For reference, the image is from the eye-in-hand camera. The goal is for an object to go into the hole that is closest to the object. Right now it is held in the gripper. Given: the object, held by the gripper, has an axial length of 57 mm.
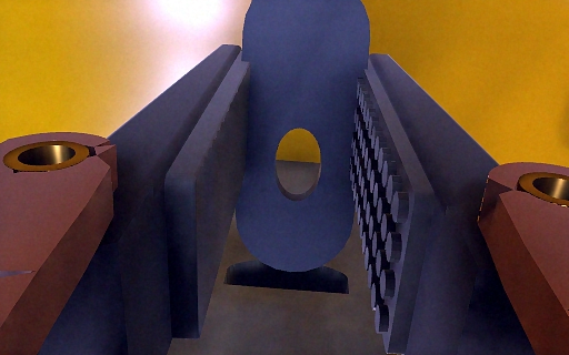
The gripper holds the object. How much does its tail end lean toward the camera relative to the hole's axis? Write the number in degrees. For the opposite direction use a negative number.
-18
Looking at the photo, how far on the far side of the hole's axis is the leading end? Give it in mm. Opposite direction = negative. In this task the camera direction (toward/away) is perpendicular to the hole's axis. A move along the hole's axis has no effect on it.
-9
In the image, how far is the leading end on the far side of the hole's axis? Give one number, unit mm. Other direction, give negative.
-9
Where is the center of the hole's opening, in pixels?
(287, 273)
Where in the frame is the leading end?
(290, 266)
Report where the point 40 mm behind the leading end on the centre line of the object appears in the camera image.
(304, 67)
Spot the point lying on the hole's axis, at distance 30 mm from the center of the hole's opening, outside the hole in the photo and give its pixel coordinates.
(295, 154)
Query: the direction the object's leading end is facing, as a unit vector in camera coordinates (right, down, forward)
[-0.06, 0.98, 0.18]
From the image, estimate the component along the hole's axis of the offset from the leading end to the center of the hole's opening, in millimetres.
9 mm
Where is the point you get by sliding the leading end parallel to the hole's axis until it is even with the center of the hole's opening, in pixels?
(288, 301)
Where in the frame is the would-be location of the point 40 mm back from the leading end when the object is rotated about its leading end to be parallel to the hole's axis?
(305, 76)
